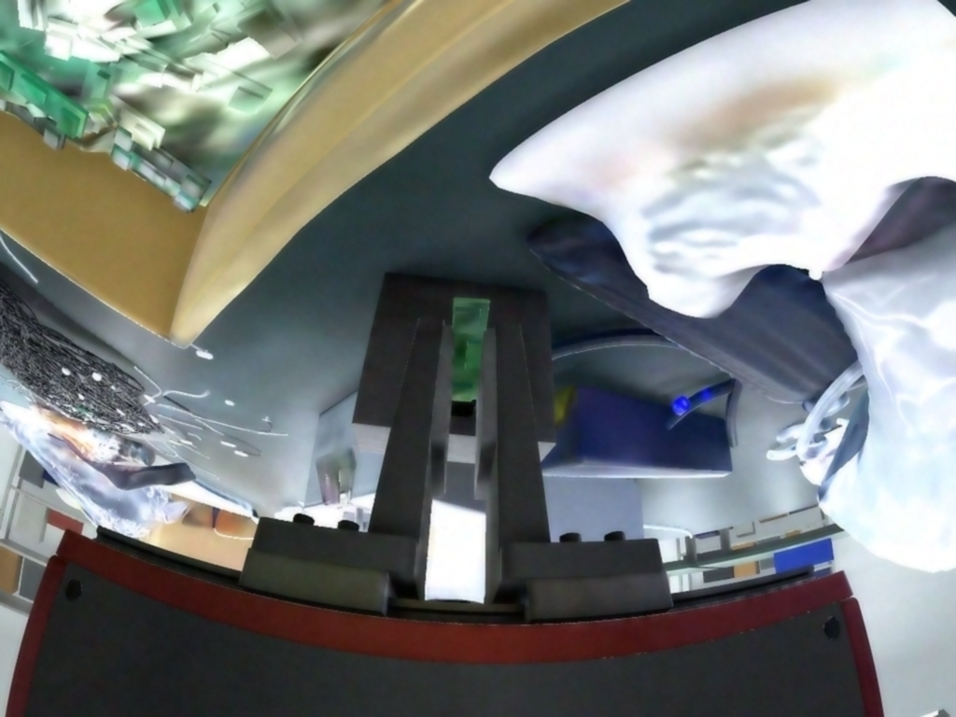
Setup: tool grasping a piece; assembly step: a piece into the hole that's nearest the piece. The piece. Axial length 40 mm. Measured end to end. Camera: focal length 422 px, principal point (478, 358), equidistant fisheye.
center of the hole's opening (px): (460, 409)
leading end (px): (464, 399)
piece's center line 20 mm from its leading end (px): (467, 357)
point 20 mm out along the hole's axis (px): (467, 381)
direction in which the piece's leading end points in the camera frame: [-0.07, 0.66, 0.75]
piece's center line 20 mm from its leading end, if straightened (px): (472, 366)
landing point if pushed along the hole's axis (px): (459, 418)
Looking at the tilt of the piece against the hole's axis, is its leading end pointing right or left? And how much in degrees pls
6° right
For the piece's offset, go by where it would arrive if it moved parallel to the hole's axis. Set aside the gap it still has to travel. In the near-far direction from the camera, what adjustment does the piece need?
Move it farther from the camera.
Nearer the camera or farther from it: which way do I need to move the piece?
Farther from it.
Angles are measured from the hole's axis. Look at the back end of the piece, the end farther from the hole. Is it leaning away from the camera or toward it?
Away
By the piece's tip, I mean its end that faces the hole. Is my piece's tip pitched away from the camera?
No.
